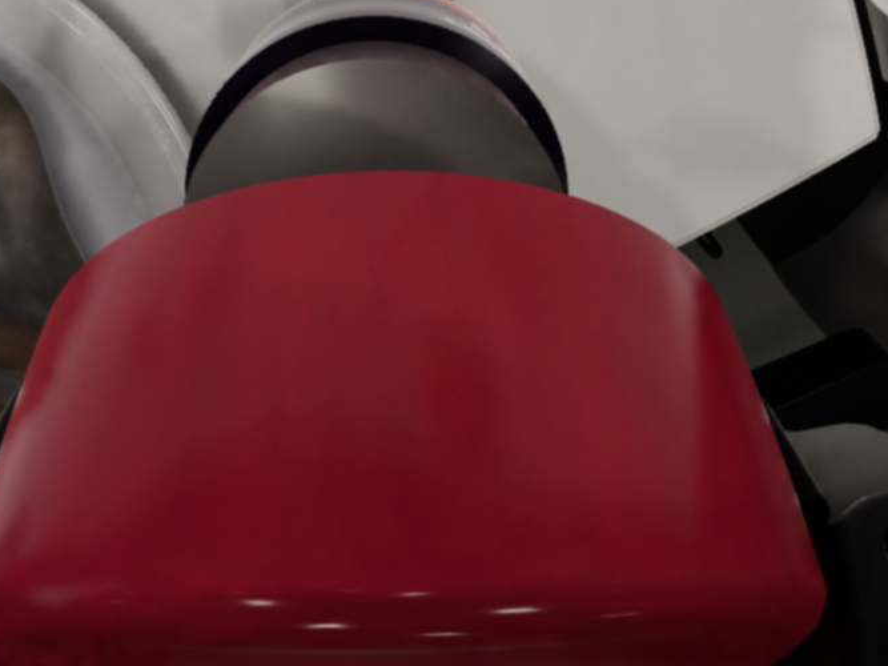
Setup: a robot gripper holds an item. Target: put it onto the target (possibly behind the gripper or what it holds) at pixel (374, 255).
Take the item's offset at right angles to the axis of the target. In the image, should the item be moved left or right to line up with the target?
Left

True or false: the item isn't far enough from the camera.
False

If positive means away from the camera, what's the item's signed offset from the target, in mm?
+1.7 mm

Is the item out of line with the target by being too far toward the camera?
No

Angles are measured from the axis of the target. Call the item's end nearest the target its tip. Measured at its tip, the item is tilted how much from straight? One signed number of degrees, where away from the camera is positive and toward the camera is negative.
-16.7°
